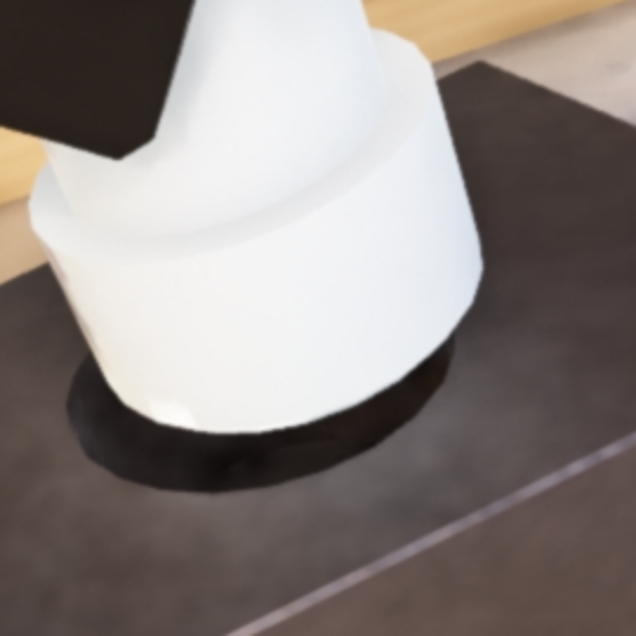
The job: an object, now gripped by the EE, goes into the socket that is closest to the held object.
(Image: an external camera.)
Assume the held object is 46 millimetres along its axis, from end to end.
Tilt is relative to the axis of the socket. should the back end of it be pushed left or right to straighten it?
right
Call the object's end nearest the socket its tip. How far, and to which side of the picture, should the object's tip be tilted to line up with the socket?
5° to the left
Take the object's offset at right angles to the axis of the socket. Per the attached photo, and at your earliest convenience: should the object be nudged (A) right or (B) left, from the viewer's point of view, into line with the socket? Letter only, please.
B
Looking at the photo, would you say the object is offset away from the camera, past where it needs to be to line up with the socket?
No
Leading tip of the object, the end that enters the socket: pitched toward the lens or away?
Away
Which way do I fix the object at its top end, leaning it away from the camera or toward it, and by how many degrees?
Away from the camera, 2°
